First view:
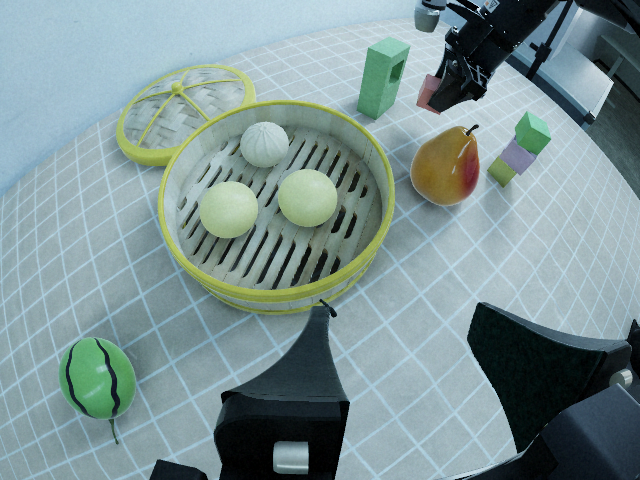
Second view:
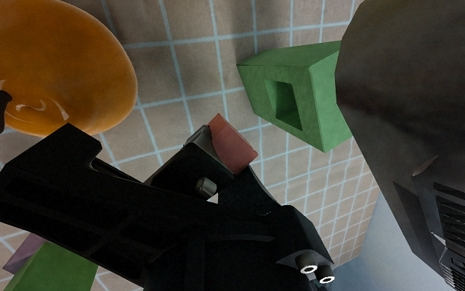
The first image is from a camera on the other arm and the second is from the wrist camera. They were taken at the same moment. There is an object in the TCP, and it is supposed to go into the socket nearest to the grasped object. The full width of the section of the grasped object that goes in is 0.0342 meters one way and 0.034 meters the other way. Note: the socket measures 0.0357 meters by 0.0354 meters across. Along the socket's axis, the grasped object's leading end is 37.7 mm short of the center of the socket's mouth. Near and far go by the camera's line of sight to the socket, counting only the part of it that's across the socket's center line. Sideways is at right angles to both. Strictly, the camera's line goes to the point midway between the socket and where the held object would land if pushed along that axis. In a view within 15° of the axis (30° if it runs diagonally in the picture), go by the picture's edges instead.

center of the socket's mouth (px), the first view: (395, 73)
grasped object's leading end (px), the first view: (421, 89)
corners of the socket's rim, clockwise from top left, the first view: (392, 67), (404, 58), (398, 79), (386, 89)
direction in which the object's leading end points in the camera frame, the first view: [-0.94, -0.34, 0.04]
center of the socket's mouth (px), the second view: (282, 103)
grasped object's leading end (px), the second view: (237, 132)
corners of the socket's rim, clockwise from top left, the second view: (263, 79), (291, 83), (302, 131), (275, 118)
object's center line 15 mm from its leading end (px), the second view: (223, 146)
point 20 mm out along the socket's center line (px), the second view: (259, 117)
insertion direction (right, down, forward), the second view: [0.86, -0.50, 0.10]
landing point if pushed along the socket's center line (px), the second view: (279, 108)
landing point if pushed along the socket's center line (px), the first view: (396, 76)
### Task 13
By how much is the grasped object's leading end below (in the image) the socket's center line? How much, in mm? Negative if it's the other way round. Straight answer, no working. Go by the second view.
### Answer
2.0
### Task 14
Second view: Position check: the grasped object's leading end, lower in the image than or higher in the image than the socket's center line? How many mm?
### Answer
lower, 2.0 mm
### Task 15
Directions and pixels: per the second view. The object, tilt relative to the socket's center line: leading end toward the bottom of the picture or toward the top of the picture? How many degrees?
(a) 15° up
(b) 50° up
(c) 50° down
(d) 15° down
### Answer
a
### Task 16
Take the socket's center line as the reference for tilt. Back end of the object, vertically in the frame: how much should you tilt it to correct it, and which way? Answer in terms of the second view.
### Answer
15°, up
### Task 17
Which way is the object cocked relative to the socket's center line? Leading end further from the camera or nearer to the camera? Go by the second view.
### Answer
nearer
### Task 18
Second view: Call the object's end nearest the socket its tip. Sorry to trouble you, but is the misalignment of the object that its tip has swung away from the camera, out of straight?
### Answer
No
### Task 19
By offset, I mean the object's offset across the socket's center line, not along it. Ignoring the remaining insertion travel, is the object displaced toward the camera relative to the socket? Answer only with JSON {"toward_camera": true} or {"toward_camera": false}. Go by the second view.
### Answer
{"toward_camera": false}
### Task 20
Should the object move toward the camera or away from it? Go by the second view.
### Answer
toward
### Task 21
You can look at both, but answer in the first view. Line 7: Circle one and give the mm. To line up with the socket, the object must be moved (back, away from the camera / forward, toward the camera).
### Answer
Forward, toward the camera, 8.5 mm
